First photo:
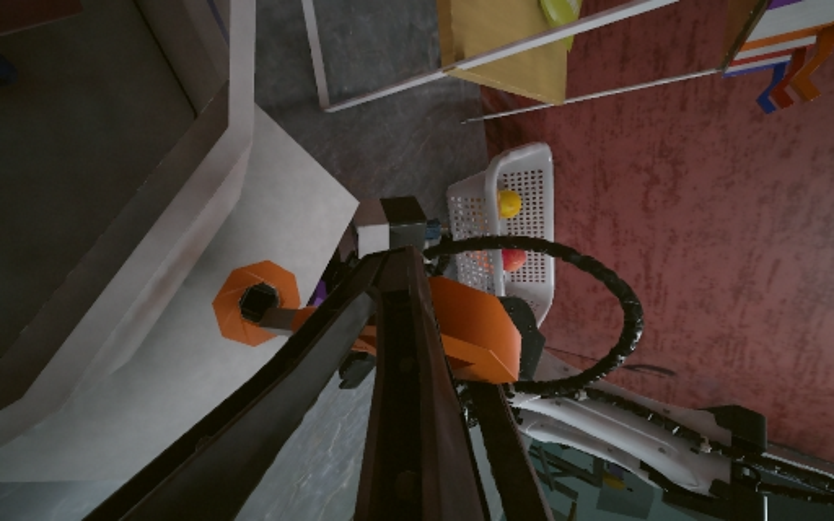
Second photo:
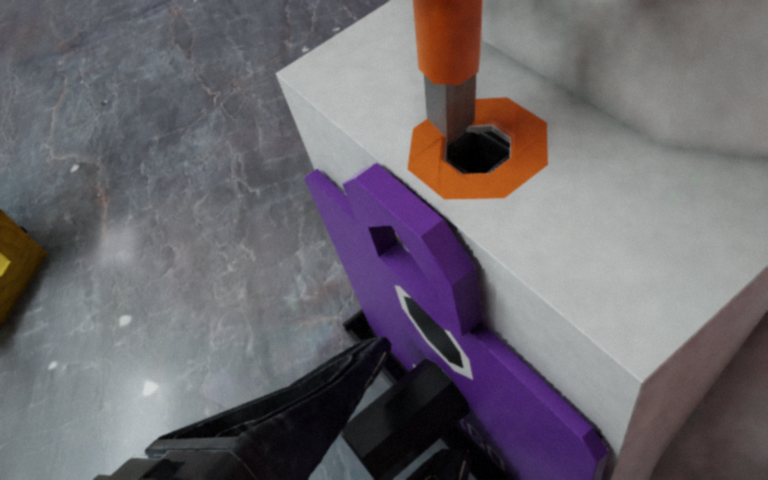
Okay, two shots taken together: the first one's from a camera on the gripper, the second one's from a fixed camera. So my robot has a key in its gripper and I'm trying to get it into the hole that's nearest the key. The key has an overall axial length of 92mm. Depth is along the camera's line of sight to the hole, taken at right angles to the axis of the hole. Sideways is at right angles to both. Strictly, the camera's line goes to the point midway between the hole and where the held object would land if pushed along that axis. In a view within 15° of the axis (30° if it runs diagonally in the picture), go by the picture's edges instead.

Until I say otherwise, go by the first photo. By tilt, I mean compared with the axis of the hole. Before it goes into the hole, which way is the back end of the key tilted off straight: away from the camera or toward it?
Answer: The back end is tilted 3° away from the camera.
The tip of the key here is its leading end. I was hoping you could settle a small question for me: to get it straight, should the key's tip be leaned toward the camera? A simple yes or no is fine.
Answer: No
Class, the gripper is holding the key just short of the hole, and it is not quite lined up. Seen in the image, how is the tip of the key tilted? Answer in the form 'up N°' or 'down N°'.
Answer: down 11°
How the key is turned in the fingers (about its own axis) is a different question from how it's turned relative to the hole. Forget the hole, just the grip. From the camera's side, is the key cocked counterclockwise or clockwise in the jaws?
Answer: counterclockwise
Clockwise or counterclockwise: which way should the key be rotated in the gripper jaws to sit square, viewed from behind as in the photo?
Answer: Clockwise
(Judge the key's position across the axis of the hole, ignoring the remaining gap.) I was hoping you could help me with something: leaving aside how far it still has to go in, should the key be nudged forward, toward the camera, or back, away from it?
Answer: forward
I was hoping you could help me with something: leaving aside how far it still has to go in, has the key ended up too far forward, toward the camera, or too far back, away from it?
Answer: back
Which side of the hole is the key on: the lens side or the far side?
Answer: the far side
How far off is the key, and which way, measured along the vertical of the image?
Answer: 5.1 mm toward the bottom
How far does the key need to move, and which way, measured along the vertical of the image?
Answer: 5.1 mm toward the top
